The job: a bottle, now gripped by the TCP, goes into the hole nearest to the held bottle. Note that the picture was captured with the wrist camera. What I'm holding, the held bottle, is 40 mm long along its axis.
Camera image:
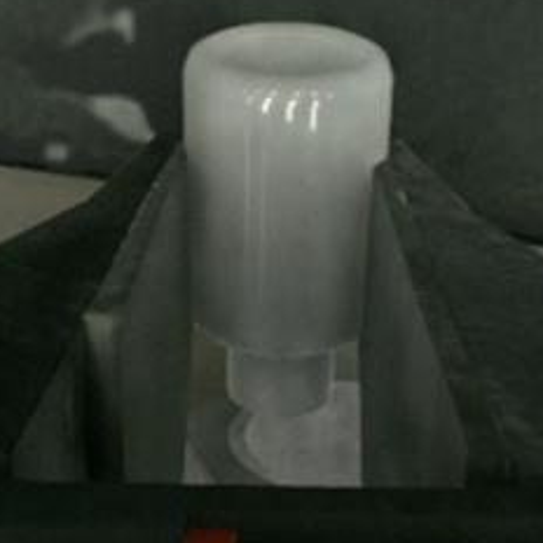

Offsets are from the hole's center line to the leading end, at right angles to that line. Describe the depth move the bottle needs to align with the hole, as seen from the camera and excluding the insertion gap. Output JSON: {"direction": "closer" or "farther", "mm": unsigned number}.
{"direction": "farther", "mm": 2.0}
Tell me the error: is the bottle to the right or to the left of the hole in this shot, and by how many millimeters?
To the left, 8.1 millimeters
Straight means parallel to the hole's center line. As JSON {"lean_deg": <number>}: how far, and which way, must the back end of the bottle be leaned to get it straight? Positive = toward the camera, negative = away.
{"lean_deg": -6}
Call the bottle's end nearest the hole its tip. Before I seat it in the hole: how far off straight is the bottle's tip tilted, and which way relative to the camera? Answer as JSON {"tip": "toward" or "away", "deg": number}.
{"tip": "away", "deg": 6}
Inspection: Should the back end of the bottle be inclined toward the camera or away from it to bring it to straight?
The back end should be inclined 6° away from the camera.
